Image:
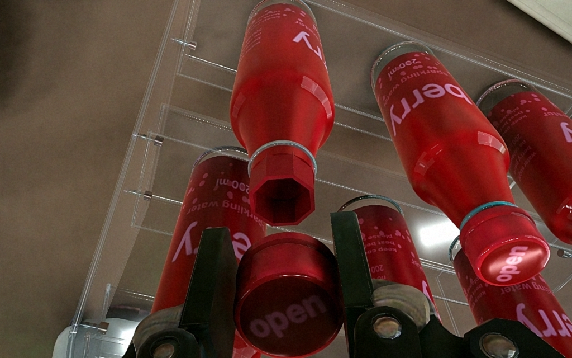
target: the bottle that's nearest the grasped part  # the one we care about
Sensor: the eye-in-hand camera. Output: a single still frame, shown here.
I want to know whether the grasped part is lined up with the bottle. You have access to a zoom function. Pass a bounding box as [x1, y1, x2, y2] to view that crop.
[110, 58, 410, 358]
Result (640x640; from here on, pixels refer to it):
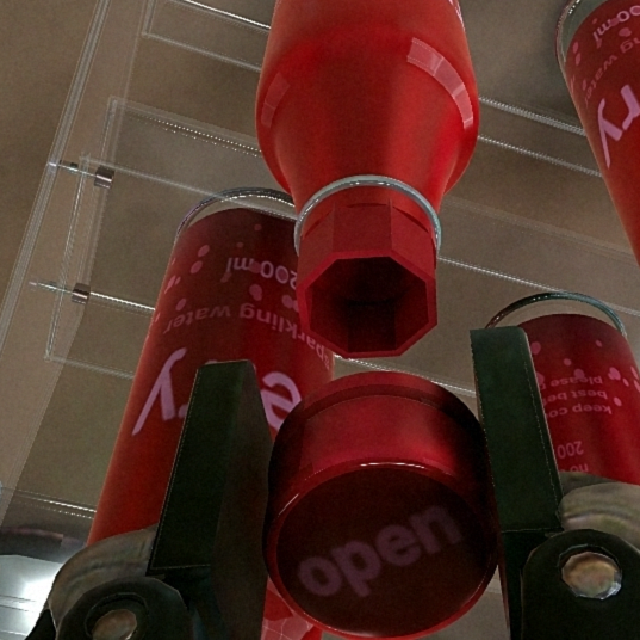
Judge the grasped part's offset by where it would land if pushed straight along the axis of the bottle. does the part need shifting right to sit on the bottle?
no
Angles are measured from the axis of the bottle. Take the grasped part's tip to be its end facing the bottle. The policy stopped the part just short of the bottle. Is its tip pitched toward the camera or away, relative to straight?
Its tip is pitched away from the camera.
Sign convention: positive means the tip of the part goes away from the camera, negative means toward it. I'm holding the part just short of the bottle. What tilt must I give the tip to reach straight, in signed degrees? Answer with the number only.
-14
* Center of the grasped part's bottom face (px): x=380, y=467
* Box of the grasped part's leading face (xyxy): [271, 370, 490, 556]
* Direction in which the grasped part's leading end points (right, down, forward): [0.00, -0.38, 0.93]
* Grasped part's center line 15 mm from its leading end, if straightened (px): x=382, y=564
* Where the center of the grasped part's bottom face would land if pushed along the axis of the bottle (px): x=378, y=308
